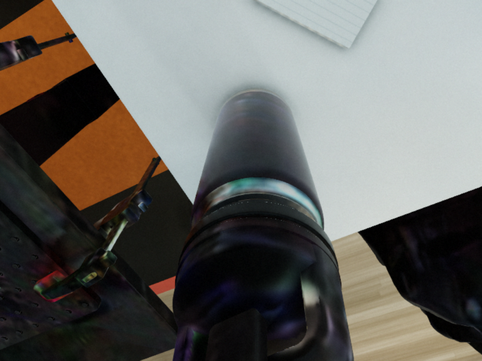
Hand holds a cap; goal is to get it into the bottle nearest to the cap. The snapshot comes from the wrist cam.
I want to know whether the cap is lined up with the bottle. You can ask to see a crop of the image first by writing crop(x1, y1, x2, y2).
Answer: crop(150, 131, 380, 361)
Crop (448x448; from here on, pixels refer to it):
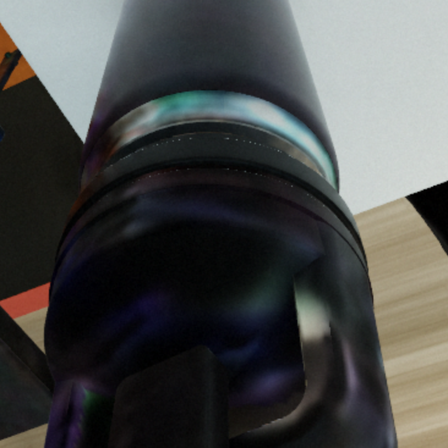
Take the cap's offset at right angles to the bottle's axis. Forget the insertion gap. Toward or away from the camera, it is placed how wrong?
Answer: Too much toward the camera
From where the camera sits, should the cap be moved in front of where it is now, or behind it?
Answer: behind
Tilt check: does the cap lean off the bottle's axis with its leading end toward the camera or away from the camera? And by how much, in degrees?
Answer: away, 1°
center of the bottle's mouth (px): (208, 229)
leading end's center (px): (209, 244)
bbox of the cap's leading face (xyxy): [81, 133, 341, 337]
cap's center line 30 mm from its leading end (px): (209, 330)
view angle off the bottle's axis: 40°
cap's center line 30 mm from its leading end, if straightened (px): (211, 332)
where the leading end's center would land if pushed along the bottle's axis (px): (209, 195)
